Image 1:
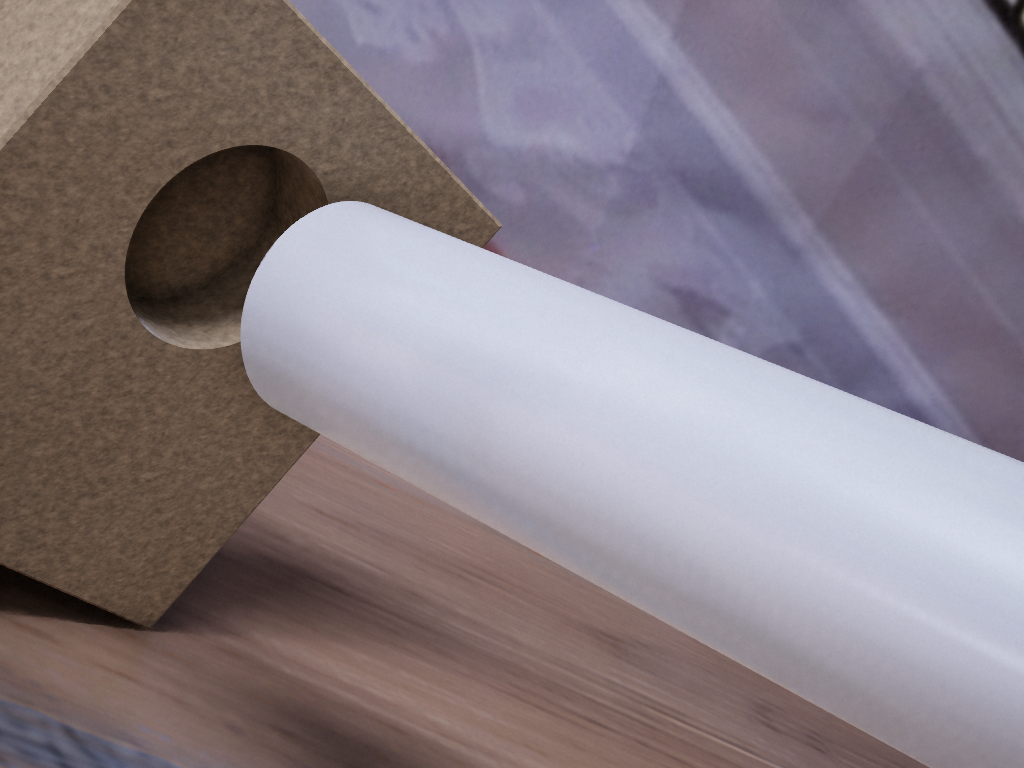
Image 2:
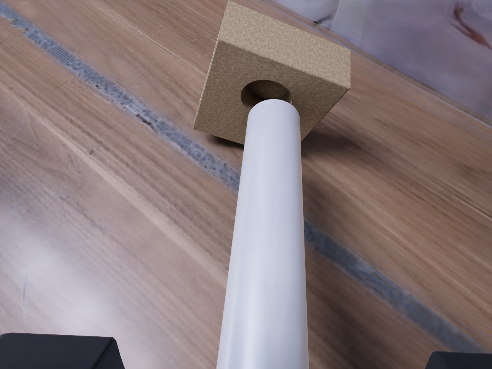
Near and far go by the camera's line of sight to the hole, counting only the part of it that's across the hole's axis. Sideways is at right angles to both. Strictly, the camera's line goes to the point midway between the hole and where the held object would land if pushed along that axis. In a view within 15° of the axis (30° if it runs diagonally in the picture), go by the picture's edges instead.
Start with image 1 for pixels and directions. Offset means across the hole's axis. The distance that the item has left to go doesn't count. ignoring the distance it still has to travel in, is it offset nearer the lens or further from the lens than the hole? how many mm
further from the lens, 7.5 mm

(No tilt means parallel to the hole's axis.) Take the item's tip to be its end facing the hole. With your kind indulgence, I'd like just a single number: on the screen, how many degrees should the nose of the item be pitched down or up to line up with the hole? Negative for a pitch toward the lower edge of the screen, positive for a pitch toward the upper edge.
+13°

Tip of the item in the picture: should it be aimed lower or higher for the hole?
higher
